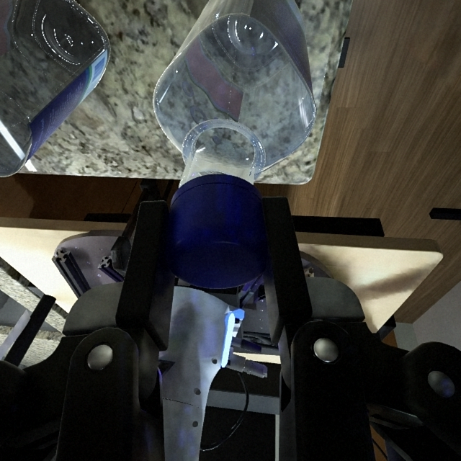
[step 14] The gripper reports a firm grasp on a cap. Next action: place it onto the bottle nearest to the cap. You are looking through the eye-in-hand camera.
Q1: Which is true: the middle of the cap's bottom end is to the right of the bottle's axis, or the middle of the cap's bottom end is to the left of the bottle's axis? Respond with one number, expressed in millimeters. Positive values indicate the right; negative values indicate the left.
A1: 2.0
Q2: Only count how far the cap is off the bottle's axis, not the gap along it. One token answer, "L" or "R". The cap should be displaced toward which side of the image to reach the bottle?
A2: L
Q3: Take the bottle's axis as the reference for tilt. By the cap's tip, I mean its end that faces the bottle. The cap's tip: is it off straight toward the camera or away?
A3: Away, by 2°.
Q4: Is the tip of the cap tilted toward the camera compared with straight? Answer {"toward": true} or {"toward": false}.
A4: {"toward": false}
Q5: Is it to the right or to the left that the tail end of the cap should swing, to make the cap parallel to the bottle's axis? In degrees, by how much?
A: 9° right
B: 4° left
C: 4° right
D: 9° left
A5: D
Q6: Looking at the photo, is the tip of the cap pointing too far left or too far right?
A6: It's pointing too far left.
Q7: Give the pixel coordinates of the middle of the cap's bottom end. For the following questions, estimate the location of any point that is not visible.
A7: (218, 209)
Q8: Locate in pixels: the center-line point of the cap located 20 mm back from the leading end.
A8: (218, 261)
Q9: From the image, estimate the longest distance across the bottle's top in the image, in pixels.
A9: 74 px
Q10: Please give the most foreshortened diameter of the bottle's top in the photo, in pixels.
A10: 52 px
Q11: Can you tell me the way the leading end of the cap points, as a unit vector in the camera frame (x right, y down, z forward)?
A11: [-0.03, -0.77, 0.63]
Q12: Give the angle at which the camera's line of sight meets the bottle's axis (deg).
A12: 45°
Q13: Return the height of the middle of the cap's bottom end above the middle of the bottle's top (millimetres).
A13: 6.2 mm
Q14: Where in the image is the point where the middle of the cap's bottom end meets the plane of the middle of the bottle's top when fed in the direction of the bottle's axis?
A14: (220, 196)
